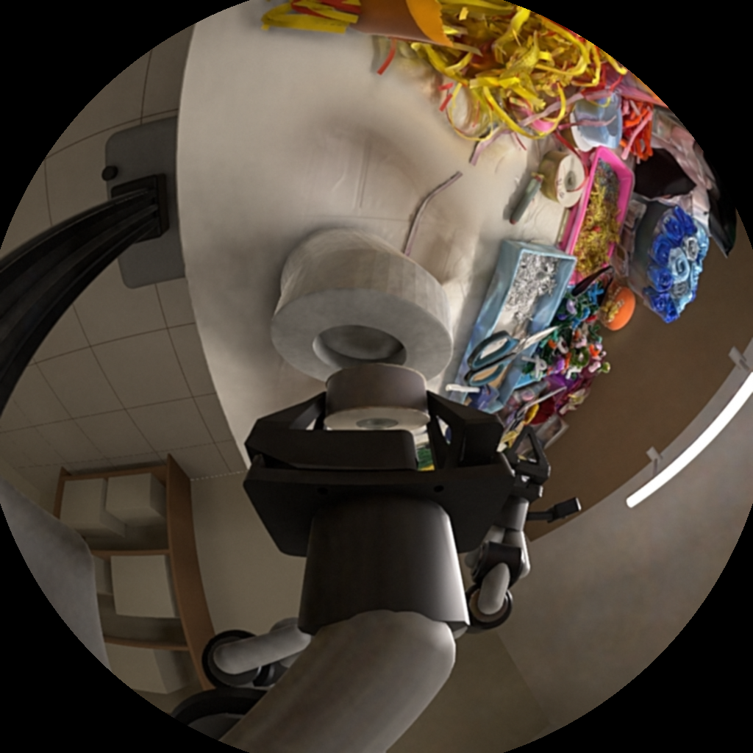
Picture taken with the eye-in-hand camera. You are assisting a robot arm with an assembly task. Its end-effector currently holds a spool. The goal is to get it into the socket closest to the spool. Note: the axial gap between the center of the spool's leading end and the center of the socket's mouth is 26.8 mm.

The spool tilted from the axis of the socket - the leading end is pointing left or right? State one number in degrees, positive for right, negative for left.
-7

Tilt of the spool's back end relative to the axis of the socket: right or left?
right

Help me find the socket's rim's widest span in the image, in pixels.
94 px

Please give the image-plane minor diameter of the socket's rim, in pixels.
49 px

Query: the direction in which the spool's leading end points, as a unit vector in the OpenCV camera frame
[-0.02, -0.91, 0.41]

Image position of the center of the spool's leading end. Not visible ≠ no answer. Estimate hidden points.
x=376, y=386

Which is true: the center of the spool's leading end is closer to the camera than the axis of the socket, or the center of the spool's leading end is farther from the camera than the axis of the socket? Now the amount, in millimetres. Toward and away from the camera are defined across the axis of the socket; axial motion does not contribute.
closer, 5 mm

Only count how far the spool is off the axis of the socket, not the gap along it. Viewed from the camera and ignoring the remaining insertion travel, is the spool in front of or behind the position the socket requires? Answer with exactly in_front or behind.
in_front

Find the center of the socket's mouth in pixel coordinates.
x=359, y=353

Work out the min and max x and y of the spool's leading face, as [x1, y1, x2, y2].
[325, 363, 426, 402]

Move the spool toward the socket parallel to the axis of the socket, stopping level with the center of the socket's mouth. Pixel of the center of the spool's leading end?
x=379, y=352

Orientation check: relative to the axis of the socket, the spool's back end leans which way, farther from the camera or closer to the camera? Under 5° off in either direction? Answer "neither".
neither

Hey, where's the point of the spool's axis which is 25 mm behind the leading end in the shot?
x=376, y=421

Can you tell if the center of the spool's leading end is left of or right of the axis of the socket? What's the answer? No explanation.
right

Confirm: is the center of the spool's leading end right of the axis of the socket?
yes
